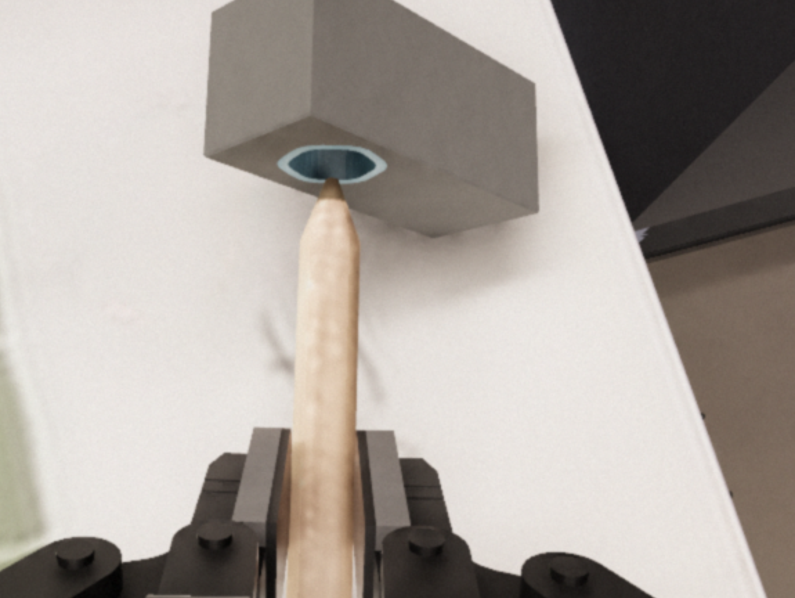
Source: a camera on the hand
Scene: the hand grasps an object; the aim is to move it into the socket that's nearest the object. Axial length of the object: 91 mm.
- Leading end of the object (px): [332, 179]
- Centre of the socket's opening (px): [332, 165]
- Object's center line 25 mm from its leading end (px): [328, 301]
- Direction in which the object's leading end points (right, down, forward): [0.04, -0.97, 0.23]
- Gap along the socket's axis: 2 mm
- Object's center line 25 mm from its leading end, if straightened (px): [329, 301]
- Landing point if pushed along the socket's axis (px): [332, 170]

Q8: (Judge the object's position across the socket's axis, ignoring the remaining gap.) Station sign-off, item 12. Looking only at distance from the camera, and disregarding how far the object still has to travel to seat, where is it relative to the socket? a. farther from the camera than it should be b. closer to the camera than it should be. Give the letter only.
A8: a
